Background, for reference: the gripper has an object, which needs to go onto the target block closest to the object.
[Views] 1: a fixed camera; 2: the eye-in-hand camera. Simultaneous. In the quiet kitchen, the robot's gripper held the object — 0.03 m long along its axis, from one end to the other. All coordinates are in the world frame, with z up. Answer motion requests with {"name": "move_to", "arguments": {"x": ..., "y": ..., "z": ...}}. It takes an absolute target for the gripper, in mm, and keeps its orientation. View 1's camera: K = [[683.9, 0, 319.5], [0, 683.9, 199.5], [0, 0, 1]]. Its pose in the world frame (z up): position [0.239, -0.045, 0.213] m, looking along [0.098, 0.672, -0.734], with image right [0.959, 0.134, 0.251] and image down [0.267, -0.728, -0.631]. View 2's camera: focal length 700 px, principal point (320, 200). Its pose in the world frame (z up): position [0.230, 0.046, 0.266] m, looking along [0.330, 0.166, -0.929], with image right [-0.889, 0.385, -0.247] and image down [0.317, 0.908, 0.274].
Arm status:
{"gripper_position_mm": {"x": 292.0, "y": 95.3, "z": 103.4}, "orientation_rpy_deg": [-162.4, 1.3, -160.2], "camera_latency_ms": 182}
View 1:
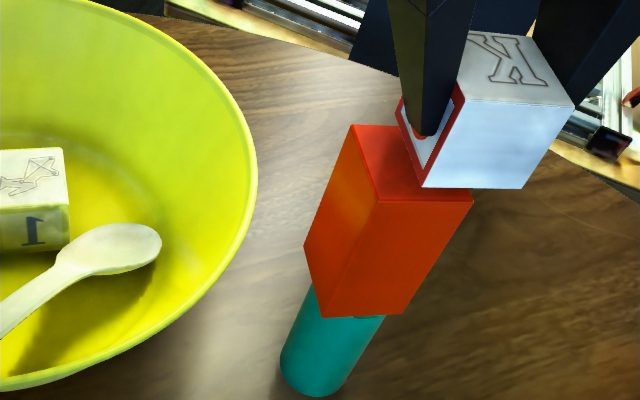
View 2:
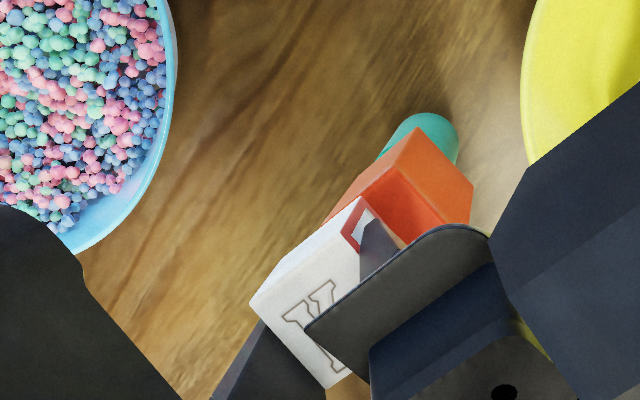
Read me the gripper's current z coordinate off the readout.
103.4 mm

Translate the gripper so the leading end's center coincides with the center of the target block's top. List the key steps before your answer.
Now at {"x": 292.0, "y": 95.3, "z": 103.4}
Move by {"x": -10.7, "y": -3.1, "z": -5.3}
x: 292.0 - 10.7 = 281.3
y: 95.3 - 3.1 = 92.2
z: 103.4 - 5.3 = 98.1
Answer: {"name": "move_to", "arguments": {"x": 281.3, "y": 92.2, "z": 98.1}}

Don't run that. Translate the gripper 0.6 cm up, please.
{"name": "move_to", "arguments": {"x": 292.0, "y": 95.3, "z": 109.4}}
